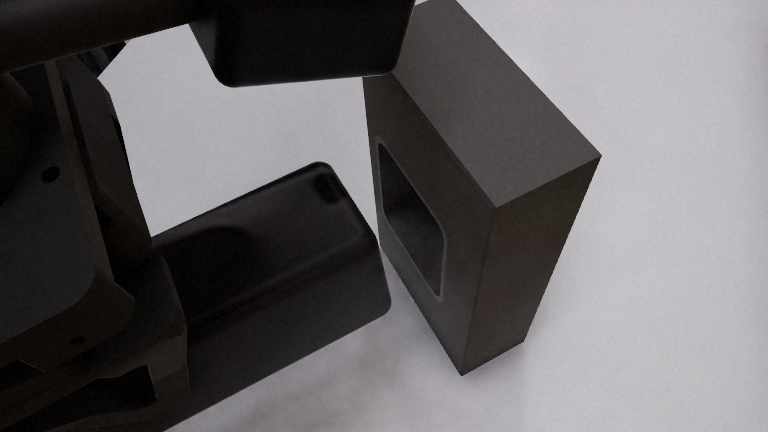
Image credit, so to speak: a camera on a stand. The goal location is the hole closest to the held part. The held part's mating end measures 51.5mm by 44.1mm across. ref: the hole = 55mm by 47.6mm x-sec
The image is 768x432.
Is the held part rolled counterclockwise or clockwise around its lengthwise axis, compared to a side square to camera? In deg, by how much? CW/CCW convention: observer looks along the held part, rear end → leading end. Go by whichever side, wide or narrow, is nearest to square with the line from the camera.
Counterclockwise, 34°
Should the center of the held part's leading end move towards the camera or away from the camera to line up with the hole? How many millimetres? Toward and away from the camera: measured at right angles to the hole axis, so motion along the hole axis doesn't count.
Away, 12.3 mm
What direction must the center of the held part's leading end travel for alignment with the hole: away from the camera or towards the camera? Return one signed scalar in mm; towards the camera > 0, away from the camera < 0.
-12.3
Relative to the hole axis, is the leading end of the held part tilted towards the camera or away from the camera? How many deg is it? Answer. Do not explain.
Towards, 2°
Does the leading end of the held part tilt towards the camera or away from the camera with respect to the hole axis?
Towards
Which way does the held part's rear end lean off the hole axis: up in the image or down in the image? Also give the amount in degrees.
Down, 1°
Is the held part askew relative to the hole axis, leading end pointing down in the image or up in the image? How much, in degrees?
Up, 1°
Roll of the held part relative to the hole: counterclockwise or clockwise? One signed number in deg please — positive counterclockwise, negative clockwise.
5
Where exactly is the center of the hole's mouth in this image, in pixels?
[409, 222]
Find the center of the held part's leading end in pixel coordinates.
[361, 234]
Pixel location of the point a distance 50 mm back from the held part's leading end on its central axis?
[233, 299]
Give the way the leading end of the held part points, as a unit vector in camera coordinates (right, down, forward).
[0.88, -0.44, 0.19]
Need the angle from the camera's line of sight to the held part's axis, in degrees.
82°
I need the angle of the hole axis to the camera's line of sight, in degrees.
76°
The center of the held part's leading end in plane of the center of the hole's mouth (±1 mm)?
No
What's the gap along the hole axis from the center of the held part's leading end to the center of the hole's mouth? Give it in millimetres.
21.1 mm
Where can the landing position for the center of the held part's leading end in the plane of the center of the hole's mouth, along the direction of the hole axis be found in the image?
[412, 210]
